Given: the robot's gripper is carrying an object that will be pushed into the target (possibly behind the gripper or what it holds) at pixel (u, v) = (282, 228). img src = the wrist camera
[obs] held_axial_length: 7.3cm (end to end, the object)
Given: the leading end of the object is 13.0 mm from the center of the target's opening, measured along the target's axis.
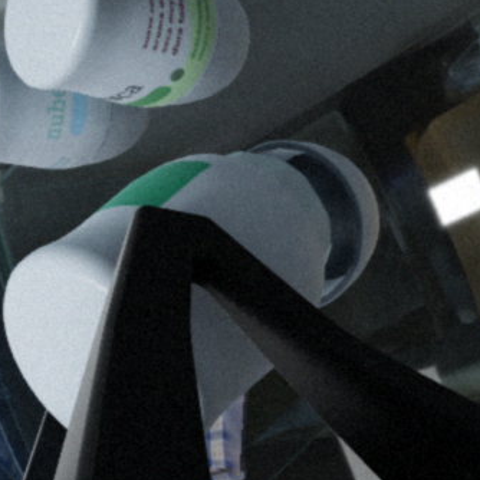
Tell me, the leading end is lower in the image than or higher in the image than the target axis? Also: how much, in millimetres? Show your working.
Leading end at (253, 229), target at (282, 228)
Gap along the axis ≈ 13.0 mm
Pushed straight in, it lands at (277, 222)
Its miss has a component of 7.4 px up in the image
Scale that way ≈ 3.27 px/mm
Offset = 7.4 / 3.27 = 2.3 mm
Final answer: higher, 2.3 mm
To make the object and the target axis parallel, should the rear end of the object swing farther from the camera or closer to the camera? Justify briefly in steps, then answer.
Leading end at (253, 229)
10 mm back along its center line: (238, 242)
If it were straight, that would be at (233, 235)
The difference has a component of 2.3 px closer to the camera
At about 2.98 px/mm, that's 2.3 / 2.98 = 0.8 mm
Its rear end leans asin(0.8 / 10) = 5° that way, so its leading end points farther from the camera
Final answer: farther
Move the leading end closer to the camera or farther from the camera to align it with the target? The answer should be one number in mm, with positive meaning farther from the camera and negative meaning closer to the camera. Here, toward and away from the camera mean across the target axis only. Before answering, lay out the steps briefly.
Leading end at (253, 229), target at (282, 228)
Gap along the axis ≈ 13.0 mm
Pushed straight in, it lands at (277, 222)
Its miss has a component of 3.8 px farther from the camera
Scale that way ≈ 2.79 px/mm
Offset = 3.8 / 2.79 = 1.4 mm
Final answer: -1.4
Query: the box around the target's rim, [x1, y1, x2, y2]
[219, 148, 357, 303]
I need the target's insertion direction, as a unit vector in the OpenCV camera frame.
[0.60, -0.04, 0.80]
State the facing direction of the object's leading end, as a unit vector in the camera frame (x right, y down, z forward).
[0.46, -0.23, 0.86]
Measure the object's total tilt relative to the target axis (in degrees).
14°
